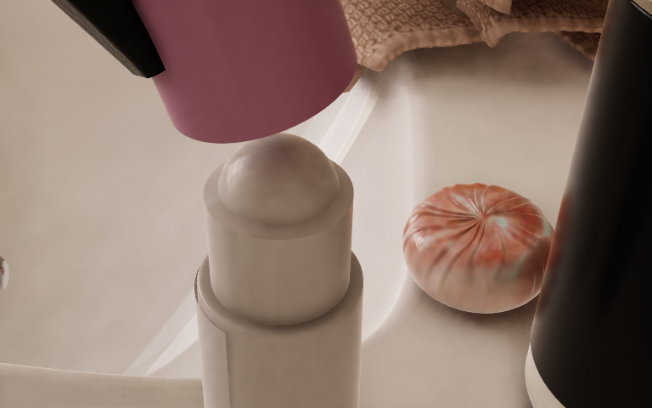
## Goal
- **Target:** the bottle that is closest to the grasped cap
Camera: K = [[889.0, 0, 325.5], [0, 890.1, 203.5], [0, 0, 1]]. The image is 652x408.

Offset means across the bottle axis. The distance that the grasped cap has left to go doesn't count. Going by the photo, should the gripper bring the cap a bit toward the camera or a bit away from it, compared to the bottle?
A bit toward the camera, 2.0 mm.
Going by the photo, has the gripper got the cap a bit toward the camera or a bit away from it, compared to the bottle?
A bit away from the camera, 2.0 mm.
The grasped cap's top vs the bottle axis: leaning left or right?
Left
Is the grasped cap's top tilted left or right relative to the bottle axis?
Left
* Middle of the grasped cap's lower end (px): (262, 83)
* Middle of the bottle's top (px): (278, 144)
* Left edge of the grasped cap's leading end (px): (170, 109)
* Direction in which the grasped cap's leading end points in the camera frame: [0.27, 0.75, 0.61]
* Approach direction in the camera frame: [-0.02, 0.78, 0.63]
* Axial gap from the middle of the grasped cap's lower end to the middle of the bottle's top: 12.5 mm
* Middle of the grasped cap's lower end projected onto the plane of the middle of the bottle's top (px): (264, 139)
